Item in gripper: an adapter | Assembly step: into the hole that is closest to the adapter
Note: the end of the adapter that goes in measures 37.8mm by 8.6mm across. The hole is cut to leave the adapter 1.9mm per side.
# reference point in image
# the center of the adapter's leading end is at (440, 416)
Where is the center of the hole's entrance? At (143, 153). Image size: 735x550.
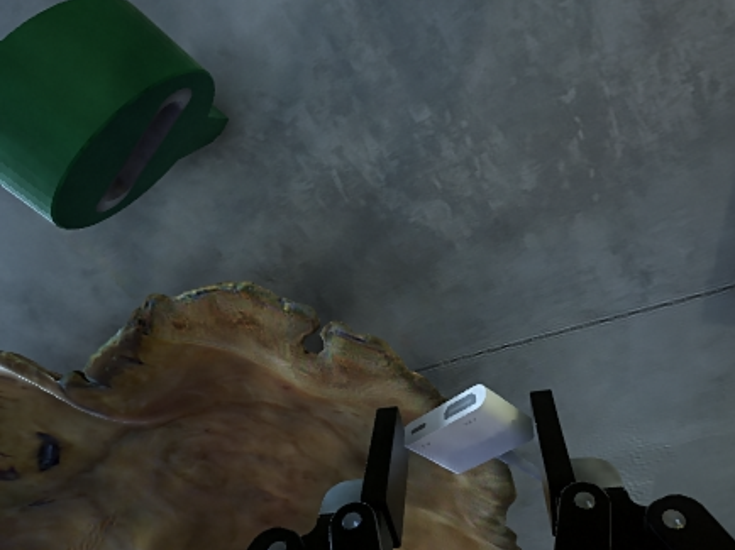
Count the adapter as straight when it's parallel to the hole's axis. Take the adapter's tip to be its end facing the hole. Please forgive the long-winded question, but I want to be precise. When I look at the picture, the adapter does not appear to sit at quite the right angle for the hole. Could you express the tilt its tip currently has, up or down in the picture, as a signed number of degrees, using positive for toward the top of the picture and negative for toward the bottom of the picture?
-6°

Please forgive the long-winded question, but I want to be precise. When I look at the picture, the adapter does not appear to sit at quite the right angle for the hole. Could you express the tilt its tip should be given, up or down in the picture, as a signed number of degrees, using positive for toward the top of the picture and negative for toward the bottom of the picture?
+6°

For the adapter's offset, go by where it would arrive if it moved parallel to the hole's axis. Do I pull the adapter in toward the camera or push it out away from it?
Push it out away from the camera, 28 mm.

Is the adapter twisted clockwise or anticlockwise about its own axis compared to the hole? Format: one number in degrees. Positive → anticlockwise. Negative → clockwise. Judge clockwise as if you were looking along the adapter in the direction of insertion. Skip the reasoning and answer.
10

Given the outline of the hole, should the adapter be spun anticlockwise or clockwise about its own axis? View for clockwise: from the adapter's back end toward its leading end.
Clockwise
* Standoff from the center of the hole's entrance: 121 mm

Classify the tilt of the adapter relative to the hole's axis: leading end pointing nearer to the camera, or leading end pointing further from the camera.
Nearer
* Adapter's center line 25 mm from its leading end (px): (490, 445)
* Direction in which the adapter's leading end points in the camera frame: [-0.70, -0.53, -0.48]
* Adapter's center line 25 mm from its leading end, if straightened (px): (494, 459)
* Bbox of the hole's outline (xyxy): [105, 101, 182, 201]
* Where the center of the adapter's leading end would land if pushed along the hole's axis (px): (97, 143)
